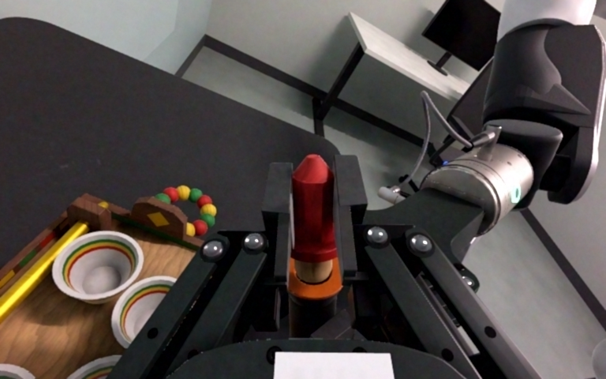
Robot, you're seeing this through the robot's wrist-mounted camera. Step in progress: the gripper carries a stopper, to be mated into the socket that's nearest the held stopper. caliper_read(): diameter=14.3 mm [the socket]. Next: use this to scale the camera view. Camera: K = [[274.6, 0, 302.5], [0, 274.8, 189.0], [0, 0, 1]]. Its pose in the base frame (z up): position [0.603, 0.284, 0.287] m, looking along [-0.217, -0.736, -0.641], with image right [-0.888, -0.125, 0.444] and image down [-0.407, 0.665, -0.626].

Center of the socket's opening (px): (313, 270)
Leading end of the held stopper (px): (312, 271)
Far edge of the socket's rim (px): (313, 258)
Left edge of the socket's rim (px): (295, 270)
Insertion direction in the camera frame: [0.00, 0.89, 0.45]
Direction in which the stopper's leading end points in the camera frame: [0.01, 0.90, 0.44]
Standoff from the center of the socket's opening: 7 mm
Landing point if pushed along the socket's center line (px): (312, 284)

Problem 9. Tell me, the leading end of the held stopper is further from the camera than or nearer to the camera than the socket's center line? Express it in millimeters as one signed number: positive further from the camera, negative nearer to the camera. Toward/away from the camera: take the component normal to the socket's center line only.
-8

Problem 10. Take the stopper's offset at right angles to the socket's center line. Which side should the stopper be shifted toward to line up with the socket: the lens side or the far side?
the far side

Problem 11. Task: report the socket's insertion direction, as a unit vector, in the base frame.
[-0.46, 0.26, -0.85]

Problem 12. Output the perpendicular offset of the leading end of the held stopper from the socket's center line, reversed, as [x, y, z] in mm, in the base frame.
[-0.4, -7.4, -2.1]
